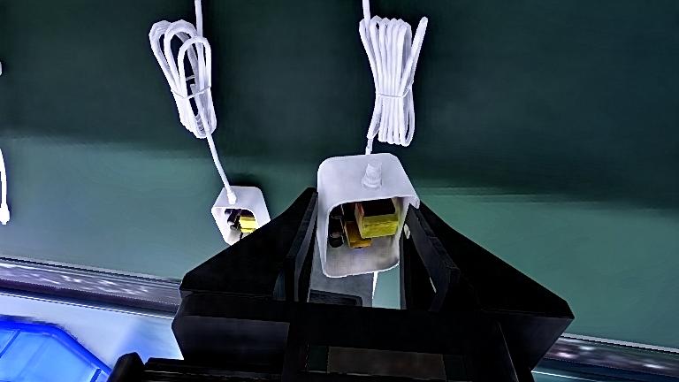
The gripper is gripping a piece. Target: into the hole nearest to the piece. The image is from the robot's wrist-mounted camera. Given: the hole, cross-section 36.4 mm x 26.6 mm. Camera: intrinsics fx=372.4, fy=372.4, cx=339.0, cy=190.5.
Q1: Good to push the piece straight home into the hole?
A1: Not yet. Roll the piece 18 degrees clockwise, as seen from its rear end. Shift the piece 10.6 mm left. Then guide it straight in.

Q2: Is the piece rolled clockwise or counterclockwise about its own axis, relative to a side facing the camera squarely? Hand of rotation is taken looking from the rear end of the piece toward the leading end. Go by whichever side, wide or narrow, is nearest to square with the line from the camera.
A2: Counterclockwise

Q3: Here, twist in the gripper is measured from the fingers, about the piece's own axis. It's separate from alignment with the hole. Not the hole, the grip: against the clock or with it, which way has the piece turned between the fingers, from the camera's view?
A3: against

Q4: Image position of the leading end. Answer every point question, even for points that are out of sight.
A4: [355, 251]

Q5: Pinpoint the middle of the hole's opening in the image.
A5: [325, 315]

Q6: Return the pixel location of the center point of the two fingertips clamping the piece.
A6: [360, 202]

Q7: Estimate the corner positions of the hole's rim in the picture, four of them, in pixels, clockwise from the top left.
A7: [298, 291], [358, 299], [354, 343], [289, 333]

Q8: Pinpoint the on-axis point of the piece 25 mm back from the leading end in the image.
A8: [361, 215]

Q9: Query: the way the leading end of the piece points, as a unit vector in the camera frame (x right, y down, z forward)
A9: [-0.07, 0.70, 0.71]

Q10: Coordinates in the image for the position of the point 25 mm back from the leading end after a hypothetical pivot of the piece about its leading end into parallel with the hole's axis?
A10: [361, 214]

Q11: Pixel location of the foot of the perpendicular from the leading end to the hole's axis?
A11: [332, 248]

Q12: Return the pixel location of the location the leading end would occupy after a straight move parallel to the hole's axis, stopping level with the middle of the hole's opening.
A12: [343, 318]
